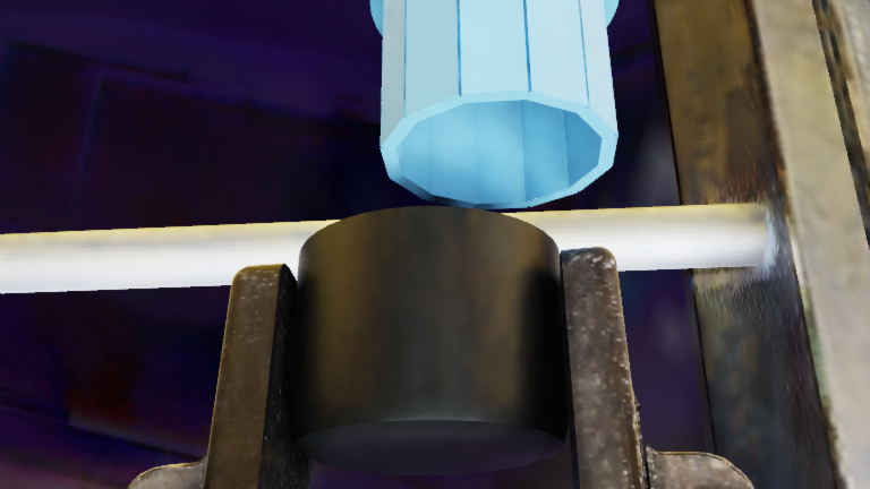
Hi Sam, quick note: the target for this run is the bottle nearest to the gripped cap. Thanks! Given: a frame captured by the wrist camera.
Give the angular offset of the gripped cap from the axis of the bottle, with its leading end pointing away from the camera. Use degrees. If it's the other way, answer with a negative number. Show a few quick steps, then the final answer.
If it were straight, the gripped cap would be seen about 67° from end-on
It's seen about 67° from end-on
Its back end leans 67 - 67 = 0°
Answer: 0
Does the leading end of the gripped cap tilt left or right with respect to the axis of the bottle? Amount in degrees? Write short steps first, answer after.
Leading end at (429, 262)
20 mm back along its center line: (430, 398)
If it were straight, that would be at (429, 398)
The difference has a component of 1.1 px right
At about 7.38 px/mm, that's 1.1 / 7.38 = 0.1 mm
Its back end leans asin(0.1 / 20) = 0° that way
Answer: 0°
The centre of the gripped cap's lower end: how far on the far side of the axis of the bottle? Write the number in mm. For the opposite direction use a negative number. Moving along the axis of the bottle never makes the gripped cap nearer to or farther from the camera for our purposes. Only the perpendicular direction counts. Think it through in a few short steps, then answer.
Leading end at (429, 262), bottle at (498, 158)
Gap along the axis ≈ 9.5 mm
Pushed straight on, it lands at (429, 204)
Its miss has a component of 44.1 px farther from the camera
Scale that way ≈ 3.35 px/mm
Offset = 44.1 / 3.35 = 13.2 mm
Answer: 13.2
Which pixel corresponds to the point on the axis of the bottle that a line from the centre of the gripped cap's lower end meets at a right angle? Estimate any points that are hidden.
(501, 221)
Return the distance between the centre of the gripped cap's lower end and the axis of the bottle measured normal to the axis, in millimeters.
16.5
